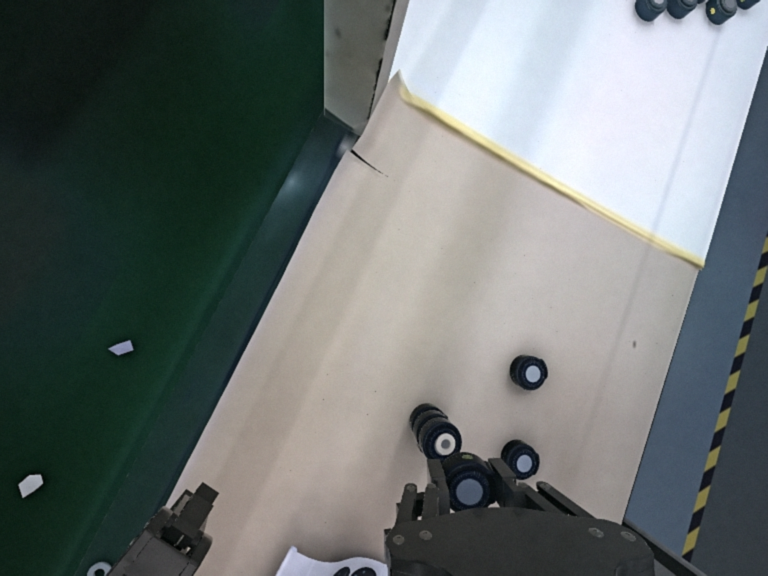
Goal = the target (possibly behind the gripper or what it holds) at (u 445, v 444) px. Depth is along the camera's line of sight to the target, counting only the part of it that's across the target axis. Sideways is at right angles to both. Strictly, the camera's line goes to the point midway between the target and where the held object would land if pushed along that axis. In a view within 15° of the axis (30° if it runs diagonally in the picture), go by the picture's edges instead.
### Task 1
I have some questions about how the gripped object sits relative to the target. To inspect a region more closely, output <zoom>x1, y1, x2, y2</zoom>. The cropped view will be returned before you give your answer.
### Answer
<zoom>410, 420, 520, 530</zoom>
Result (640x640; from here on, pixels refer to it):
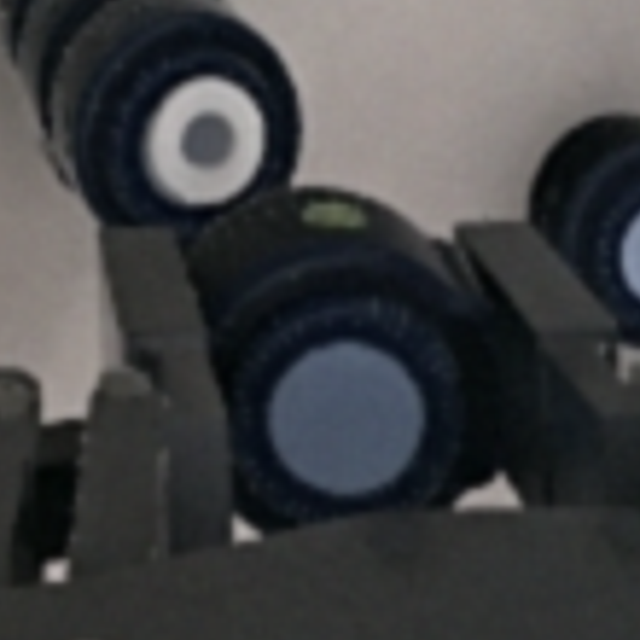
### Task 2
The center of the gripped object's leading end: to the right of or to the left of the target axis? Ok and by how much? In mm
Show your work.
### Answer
Leading end at [321, 330], target at [209, 143]
Gap along the axis ≈ 36.8 mm
Pushed straight on, it lands at [183, 156]
Its miss has a component of 28.4 px left
Scale that way ≈ 8.61 px/mm
Offset = 28.4 / 8.61 = 3.3 mm
Final answer: left, 3.3 mm
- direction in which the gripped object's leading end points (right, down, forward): [0.01, -0.03, 1.00]
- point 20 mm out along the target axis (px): [279, 227]
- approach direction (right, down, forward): [-0.18, 0.06, 0.98]
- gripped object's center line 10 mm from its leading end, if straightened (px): [369, 391]
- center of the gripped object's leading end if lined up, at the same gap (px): [351, 313]
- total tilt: 12°
